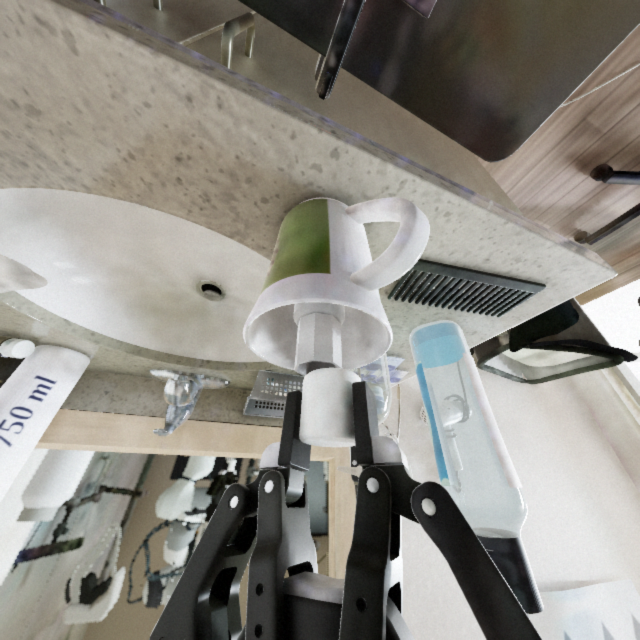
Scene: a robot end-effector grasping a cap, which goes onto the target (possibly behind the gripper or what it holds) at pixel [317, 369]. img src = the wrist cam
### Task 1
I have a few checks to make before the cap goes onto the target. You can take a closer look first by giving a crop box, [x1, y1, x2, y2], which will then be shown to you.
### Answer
[260, 340, 410, 490]
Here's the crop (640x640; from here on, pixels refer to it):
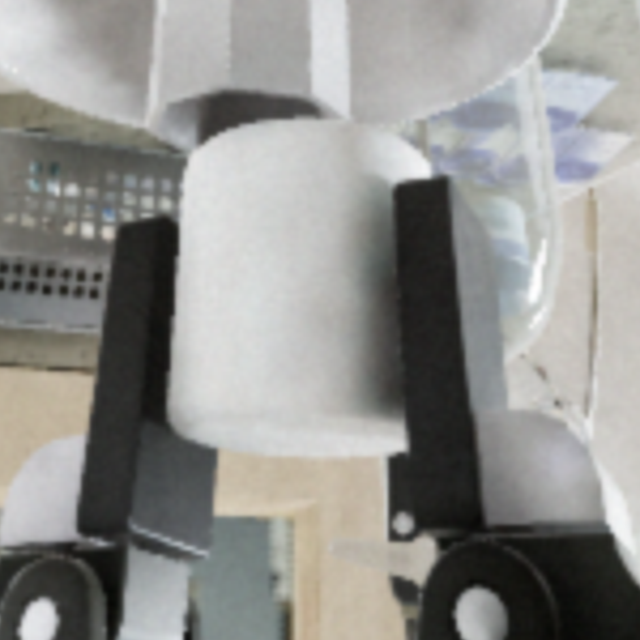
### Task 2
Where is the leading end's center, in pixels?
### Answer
(307, 166)
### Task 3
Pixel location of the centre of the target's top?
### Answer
(246, 126)
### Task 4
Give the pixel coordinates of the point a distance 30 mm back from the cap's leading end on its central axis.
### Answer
(306, 399)
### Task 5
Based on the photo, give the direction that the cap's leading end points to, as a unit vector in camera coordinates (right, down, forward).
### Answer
[0.04, -0.80, 0.60]
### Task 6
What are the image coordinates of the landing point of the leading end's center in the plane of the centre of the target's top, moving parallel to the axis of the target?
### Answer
(307, 137)
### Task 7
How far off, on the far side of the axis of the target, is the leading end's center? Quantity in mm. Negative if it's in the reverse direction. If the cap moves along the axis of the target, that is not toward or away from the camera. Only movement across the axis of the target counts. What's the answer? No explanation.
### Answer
4.0
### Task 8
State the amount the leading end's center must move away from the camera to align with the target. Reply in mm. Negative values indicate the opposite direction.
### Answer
-4.0
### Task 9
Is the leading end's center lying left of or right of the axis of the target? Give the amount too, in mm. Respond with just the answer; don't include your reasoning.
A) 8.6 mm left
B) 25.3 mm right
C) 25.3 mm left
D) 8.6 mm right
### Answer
D
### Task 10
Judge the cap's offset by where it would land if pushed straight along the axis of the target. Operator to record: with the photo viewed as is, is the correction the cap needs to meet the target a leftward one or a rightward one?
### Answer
Leftward
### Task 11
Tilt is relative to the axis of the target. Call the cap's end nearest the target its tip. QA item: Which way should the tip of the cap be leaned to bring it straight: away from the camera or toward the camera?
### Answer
The tip should be leaned 3° toward the camera.
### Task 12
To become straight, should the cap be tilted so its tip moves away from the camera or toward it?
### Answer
It should be tilted so its tip moves toward the camera.
